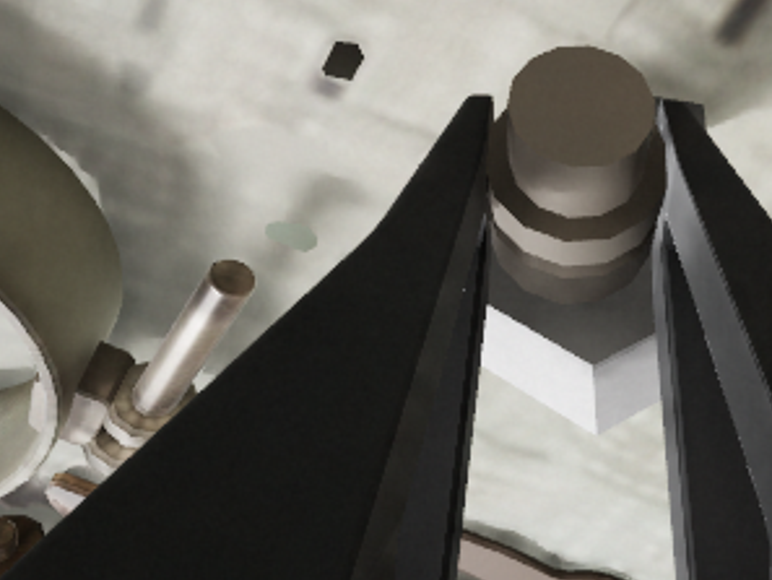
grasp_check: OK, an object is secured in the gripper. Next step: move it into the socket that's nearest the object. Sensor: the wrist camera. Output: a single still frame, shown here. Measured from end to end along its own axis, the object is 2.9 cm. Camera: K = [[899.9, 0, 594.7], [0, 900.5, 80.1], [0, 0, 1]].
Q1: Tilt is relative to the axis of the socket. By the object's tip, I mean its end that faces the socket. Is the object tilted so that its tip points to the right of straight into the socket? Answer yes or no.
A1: no

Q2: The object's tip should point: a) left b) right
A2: b

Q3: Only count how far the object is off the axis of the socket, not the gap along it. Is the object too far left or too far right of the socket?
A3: left

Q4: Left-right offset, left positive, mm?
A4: 3.5 mm

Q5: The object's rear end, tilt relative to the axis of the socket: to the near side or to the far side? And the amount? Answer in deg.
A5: 6 degrees to the near side

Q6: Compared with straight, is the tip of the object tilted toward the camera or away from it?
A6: The tip is tilted 6° away from the camera.

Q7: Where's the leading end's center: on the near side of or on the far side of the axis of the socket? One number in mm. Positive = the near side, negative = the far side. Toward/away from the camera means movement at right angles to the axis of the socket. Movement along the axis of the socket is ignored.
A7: 2.2

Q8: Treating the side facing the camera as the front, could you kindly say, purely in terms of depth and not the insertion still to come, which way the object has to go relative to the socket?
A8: Toward the back

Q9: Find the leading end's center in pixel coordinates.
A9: (571, 226)

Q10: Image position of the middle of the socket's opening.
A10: (596, 227)

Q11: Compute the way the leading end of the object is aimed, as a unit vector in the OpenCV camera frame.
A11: [-0.07, 0.59, 0.81]

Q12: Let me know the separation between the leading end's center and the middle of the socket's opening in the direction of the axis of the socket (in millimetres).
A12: 4.0

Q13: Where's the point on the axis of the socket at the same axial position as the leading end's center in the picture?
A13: (596, 210)

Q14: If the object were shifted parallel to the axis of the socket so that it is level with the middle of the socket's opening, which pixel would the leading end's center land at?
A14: (572, 242)
